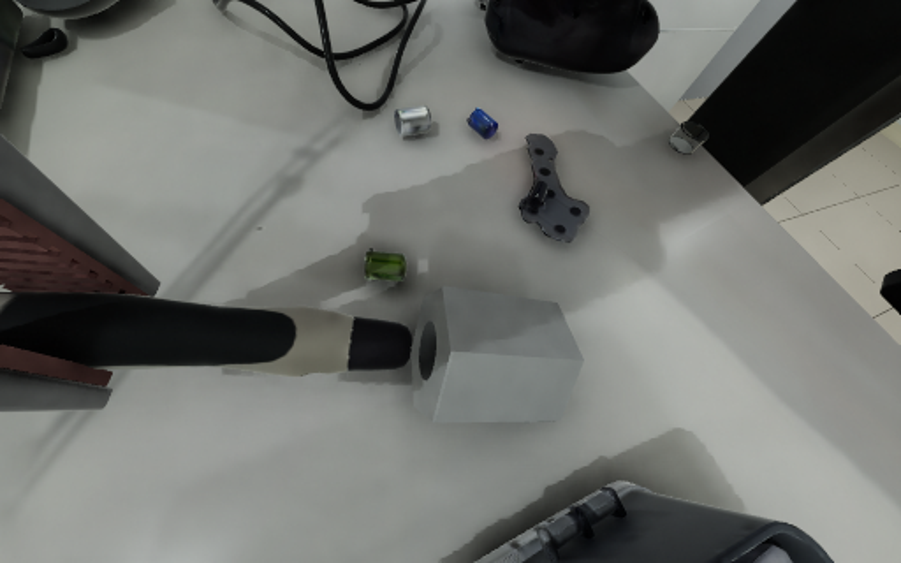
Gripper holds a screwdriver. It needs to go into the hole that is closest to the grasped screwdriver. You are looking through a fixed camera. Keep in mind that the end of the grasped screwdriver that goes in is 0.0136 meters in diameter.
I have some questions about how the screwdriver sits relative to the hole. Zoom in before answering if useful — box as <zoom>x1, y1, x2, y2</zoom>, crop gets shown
<zoom>220, 170, 510, 460</zoom>
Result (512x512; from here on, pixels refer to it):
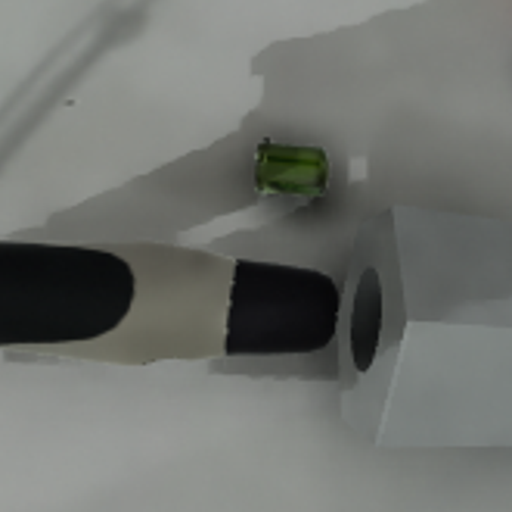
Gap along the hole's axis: 4.8 mm
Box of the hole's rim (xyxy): [351, 266, 381, 372]
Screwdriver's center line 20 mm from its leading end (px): (192, 304)
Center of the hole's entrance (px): (365, 318)
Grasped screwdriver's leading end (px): (335, 312)
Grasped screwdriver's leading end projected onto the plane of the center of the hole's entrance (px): (366, 314)
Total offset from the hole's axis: 0.7 mm
